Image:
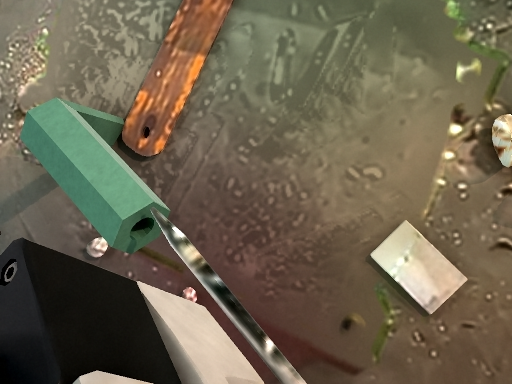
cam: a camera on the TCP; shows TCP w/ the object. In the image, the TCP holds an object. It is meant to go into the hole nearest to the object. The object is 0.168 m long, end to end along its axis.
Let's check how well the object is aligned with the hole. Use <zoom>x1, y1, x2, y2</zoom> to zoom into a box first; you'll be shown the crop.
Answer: <zoom>90, 130, 240, 280</zoom>
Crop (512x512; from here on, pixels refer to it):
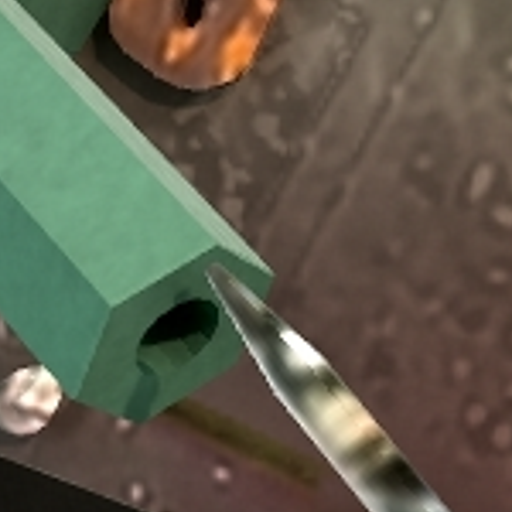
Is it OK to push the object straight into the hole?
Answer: Not yet. Swing the object's rear end 3° right and 7° closer to the camera, pivoting on its leading end. Move the object 7 mm left and 9 mm farther from the camera. Then guide it straight in.
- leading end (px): (212, 268)
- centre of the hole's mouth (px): (177, 337)
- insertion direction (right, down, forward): [-0.65, -0.61, 0.45]
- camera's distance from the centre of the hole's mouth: 19.4 cm
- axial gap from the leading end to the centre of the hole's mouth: 2 mm
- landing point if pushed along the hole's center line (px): (197, 252)
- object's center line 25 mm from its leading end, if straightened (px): (378, 448)
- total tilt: 7°
